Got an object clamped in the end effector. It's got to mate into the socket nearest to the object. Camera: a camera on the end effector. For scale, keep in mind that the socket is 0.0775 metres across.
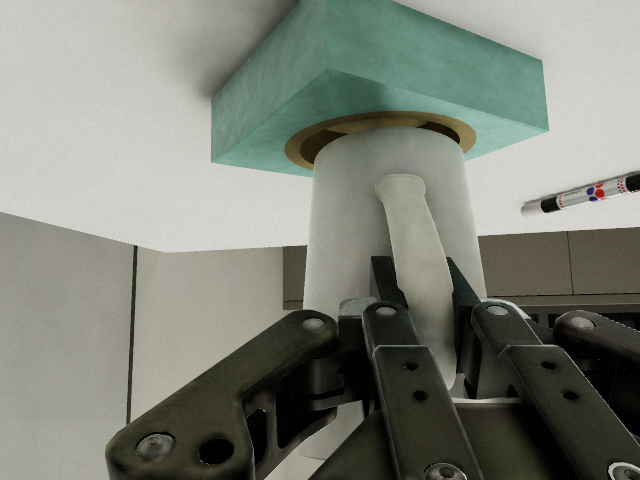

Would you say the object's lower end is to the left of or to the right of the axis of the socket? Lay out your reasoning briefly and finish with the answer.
Leading end at x=387, y=162, socket at x=378, y=149
Gap along the axis ≈ 8.8 mm
Pushed straight in, it lands at x=386, y=145
Its miss has a component of 8.4 px to the right
Scale that way ≈ 2.08 px/mm
Offset = 8.4 / 2.08 = 4.0 mm
So: right
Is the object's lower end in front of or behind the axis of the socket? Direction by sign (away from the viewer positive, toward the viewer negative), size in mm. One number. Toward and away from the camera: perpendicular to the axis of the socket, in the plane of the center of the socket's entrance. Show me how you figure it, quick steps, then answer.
Leading end at x=387, y=162, socket at x=378, y=149
Gap along the axis ≈ 8.8 mm
Pushed straight in, it lands at x=386, y=145
Its miss has a component of 3.9 px toward the viewer
Scale that way ≈ 0.69 px/mm
Offset = 3.9 / 0.69 = 5.7 mm
So: -5.7
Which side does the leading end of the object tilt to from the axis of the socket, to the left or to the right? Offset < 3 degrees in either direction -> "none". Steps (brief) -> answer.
Leading end at x=387, y=162
30 mm back along its center line: x=389, y=222
If it were straight, that would be at x=390, y=224
The difference has a component of 0.6 px to the left
At about 2.18 px/mm, that's 0.6 / 2.18 = 0.3 mm
Its tail end leans asin(0.3 / 30) = 1° that way, so its leading end points to the right
So: none
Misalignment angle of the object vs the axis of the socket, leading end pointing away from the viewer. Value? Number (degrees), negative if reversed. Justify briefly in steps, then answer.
If it were straight, the object would be seen about 73° from end-on
It's seen about 65° from end-on
Its tail end leans 73 - 65 = 8° toward the viewer, so its leading end points away from the viewer
So: +8
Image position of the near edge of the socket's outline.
x=376, y=118
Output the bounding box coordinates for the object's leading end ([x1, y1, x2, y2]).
[314, 125, 463, 191]
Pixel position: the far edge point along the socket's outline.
x=379, y=172
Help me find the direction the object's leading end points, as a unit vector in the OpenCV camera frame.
[0.00, -0.96, 0.29]
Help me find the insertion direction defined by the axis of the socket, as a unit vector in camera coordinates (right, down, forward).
[-0.03, -0.99, 0.16]
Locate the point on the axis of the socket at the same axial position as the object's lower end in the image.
x=379, y=166
